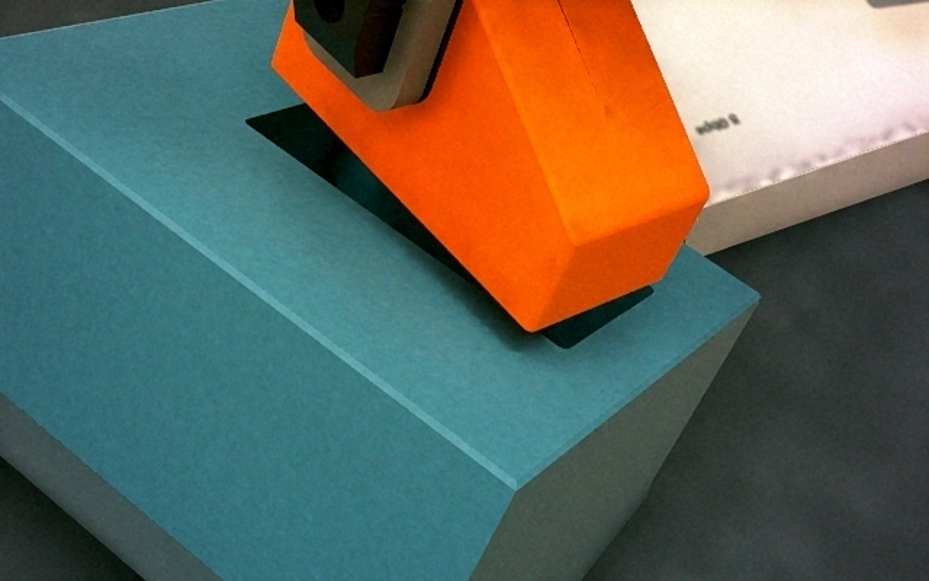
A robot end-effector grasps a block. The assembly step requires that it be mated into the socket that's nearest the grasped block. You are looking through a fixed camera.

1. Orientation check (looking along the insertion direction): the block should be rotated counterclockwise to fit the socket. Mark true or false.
True
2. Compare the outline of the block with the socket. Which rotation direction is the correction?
Counterclockwise
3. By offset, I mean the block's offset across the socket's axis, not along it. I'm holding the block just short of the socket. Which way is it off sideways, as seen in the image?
Left.
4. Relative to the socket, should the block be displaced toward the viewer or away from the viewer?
Away from the viewer
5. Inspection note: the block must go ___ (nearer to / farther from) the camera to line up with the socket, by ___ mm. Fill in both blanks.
Farther from, 6.9 mm
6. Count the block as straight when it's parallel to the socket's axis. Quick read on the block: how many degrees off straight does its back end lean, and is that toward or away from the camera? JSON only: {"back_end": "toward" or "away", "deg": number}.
{"back_end": "toward", "deg": 9}
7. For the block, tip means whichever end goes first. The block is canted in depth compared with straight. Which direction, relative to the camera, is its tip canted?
Away from the camera
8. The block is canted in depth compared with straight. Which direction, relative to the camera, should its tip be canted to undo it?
Toward the camera
